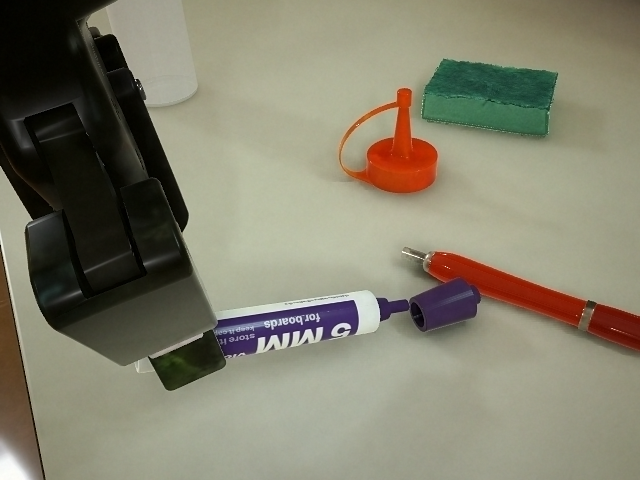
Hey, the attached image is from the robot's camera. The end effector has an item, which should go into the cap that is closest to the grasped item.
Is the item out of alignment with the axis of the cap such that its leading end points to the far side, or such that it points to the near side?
Far side

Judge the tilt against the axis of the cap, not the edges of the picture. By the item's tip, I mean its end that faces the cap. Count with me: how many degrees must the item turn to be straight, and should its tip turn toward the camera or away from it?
10.8 degrees, toward the camera.

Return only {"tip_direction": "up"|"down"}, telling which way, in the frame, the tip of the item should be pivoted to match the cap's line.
{"tip_direction": "up"}

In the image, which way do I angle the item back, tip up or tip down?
Tip up

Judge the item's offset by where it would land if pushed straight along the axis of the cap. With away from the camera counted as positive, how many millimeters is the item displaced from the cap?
-6 mm

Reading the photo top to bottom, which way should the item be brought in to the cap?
Toward the bottom

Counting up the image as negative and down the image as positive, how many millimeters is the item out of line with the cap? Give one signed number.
-5 mm

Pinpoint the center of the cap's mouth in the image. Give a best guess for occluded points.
(417, 314)

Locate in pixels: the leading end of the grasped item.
(409, 304)

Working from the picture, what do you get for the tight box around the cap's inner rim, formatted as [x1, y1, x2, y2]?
[410, 302, 424, 327]

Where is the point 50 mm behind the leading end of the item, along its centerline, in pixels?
(299, 322)

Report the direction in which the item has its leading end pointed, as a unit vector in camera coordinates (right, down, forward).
[0.91, -0.09, 0.41]

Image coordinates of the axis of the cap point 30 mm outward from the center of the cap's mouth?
(353, 337)

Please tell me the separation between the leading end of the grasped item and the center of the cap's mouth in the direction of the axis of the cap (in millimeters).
4 mm

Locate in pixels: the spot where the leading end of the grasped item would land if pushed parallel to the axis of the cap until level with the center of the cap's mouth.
(417, 301)
